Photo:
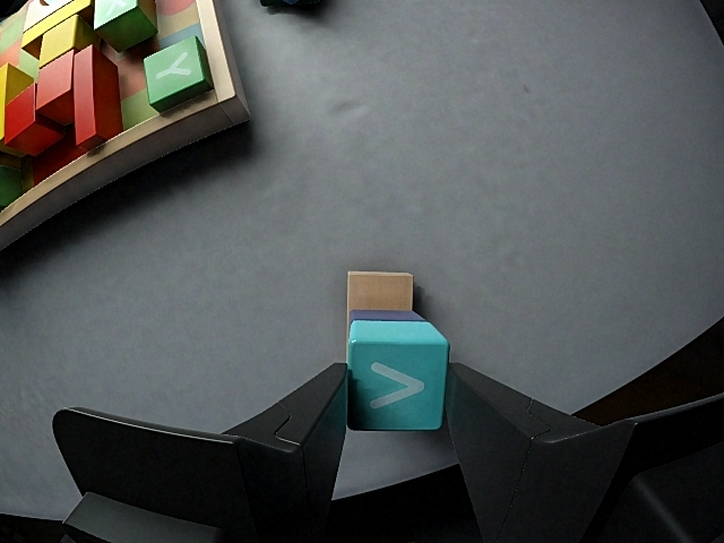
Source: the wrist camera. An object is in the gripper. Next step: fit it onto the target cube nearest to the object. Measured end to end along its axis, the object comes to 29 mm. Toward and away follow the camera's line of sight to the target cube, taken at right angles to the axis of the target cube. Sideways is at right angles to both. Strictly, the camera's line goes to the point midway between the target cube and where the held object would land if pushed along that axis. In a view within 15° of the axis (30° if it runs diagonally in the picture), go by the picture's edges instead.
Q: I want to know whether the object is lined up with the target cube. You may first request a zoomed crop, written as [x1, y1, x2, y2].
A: [320, 280, 490, 450]
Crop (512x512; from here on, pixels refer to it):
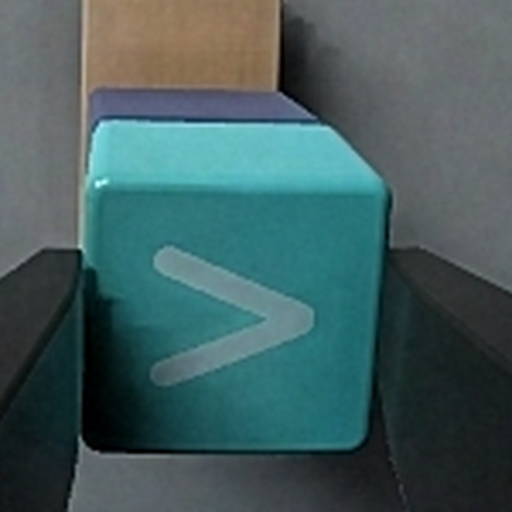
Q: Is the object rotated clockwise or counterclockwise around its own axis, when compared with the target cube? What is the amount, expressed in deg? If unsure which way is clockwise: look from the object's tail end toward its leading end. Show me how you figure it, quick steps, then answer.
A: Across its leading end, its midline runs from (90, 236) to (331, 239)
Matched to the target cube, that would run from (90, 235) to (331, 240)
So it's rolled about 0°
Answer: 0°
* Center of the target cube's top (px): (208, 235)
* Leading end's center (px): (211, 239)
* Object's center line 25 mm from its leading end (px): (230, 310)
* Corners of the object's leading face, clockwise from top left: (93, 117), (338, 122), (322, 350), (87, 347)
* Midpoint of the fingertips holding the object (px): (216, 300)
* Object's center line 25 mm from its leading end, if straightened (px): (243, 304)
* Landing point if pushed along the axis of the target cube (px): (208, 232)
